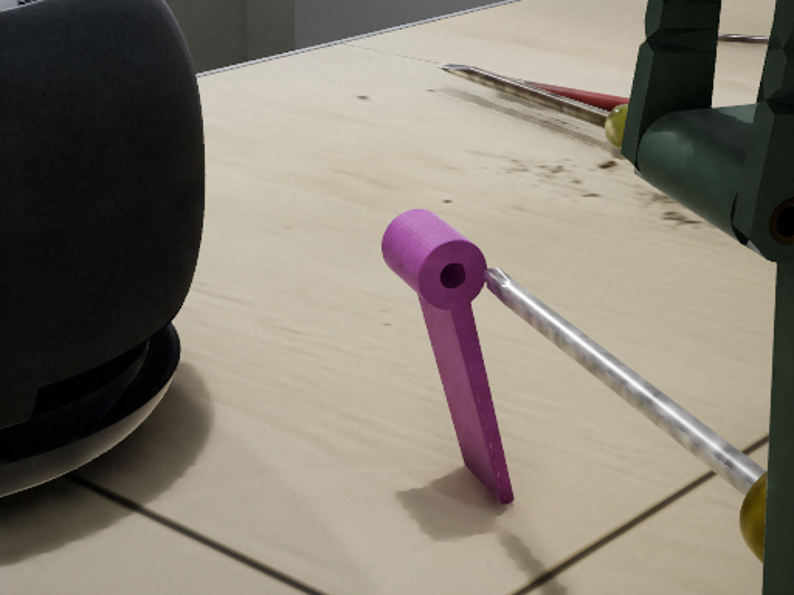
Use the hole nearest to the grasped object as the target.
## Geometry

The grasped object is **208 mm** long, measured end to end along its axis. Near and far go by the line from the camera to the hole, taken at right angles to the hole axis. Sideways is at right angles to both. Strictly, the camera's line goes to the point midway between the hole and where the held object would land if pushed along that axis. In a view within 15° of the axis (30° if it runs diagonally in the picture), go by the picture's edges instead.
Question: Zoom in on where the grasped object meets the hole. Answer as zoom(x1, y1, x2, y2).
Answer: zoom(410, 180, 570, 340)
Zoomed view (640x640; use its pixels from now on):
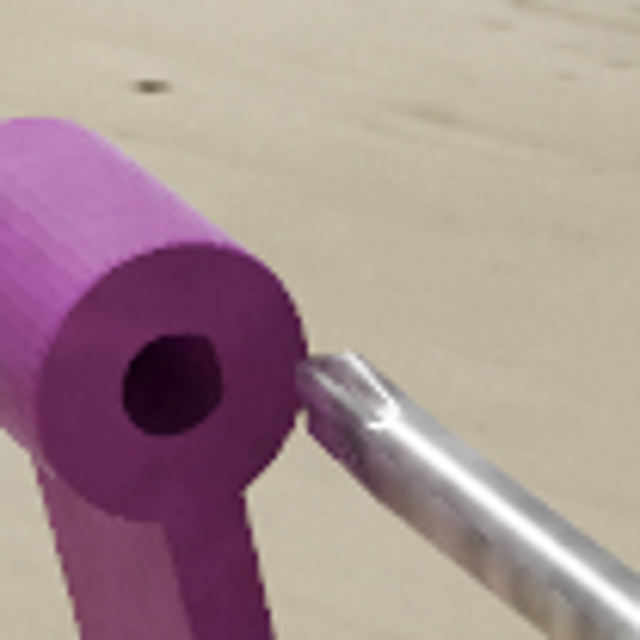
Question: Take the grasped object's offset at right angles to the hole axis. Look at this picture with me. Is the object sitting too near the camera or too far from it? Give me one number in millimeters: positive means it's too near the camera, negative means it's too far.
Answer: -5.7 mm
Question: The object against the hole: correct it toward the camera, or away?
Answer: toward the camera
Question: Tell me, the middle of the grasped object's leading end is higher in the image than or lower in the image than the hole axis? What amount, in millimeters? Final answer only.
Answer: higher, 5.5 mm
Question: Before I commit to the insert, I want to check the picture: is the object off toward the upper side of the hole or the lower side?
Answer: It's off toward the upper side in the picture.
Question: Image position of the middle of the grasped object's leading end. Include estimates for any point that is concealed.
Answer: (304, 368)
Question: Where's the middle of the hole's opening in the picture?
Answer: (174, 384)
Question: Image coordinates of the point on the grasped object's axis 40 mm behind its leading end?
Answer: (608, 610)
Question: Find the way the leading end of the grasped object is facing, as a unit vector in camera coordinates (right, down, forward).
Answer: [-0.36, -0.33, 0.87]
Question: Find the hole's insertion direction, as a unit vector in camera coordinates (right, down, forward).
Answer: [-0.36, -0.34, 0.87]
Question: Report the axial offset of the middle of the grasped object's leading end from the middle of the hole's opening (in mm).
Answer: 0.6 mm
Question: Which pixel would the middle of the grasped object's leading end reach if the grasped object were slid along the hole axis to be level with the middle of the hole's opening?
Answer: (299, 364)
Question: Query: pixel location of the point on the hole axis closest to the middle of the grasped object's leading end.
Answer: (178, 387)
